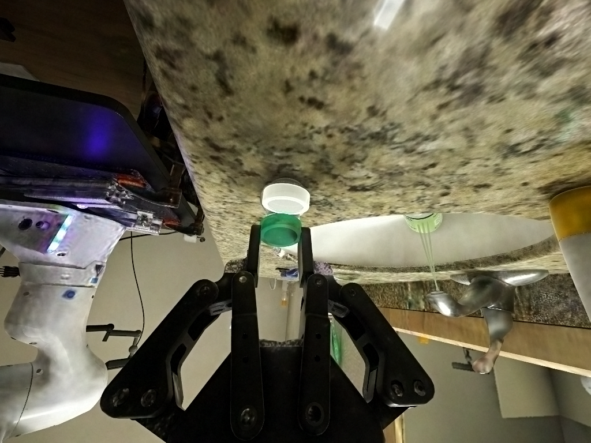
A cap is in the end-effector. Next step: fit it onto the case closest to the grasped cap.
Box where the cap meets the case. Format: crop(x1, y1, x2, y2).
crop(230, 170, 330, 270)
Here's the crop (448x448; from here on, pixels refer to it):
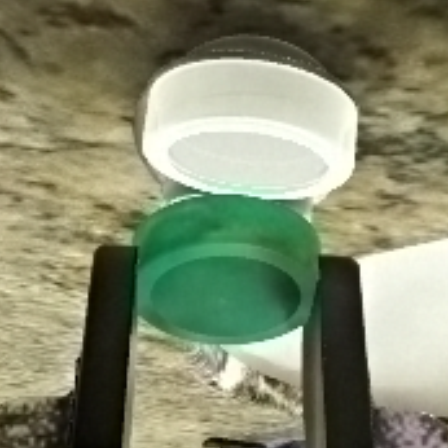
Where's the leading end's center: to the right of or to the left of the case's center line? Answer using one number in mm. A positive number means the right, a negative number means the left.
-0.8
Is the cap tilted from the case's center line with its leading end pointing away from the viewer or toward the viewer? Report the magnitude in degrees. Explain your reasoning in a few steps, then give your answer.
If it were straight, the cap would be seen about 73° from end-on
It's seen about 55° from end-on
Its tail end leans 73 - 55 = 18° toward the viewer, so its leading end points away from the viewer
Answer: Away, 18°
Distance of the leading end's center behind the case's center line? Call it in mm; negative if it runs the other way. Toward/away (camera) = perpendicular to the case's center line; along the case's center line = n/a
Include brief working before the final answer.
Leading end at (227, 251), case at (235, 218)
Gap along the axis ≈ 9.9 mm
Pushed straight on, it lands at (233, 194)
Its miss has a component of 24.0 px toward the viewer
Scale that way ≈ 1.94 px/mm
Offset = 24.0 / 1.94 = 12.4 mm
Answer: -12.4
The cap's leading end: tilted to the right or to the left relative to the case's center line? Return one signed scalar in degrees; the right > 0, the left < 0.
-4
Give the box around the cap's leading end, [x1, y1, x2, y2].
[131, 192, 321, 302]
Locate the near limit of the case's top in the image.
(238, 192)
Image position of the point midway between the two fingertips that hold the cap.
(224, 290)
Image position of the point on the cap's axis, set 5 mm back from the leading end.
(226, 277)
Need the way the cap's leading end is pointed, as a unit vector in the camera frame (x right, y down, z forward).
[-0.02, -0.81, 0.59]
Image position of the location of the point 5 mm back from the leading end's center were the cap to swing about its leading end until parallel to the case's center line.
(223, 281)
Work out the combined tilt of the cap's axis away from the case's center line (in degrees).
19°
